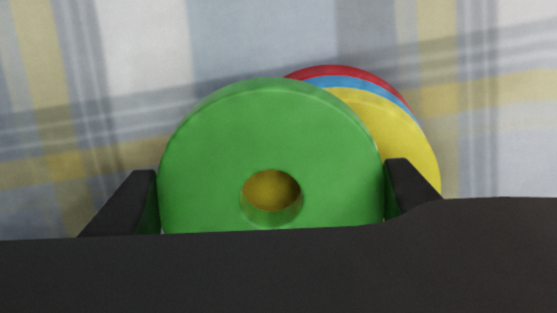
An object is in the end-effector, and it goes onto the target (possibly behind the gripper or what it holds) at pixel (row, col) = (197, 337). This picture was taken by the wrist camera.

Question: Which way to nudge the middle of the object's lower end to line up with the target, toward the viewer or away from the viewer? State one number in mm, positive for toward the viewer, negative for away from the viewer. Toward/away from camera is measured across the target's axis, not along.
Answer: -8.0
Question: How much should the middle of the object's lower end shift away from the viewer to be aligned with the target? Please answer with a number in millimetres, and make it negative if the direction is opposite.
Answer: +8.0
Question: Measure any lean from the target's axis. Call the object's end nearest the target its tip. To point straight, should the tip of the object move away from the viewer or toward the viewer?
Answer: toward
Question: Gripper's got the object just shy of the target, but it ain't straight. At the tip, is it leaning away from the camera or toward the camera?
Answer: Away
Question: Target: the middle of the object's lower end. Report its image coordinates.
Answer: (271, 183)
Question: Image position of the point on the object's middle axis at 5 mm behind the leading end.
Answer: (271, 193)
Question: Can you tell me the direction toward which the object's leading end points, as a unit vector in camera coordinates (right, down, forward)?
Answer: [0.00, -0.34, 0.94]
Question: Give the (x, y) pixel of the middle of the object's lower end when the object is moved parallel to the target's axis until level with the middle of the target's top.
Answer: (271, 169)
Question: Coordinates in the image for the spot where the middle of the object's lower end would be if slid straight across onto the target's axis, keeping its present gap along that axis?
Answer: (340, 212)
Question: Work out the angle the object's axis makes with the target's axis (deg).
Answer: 3 degrees
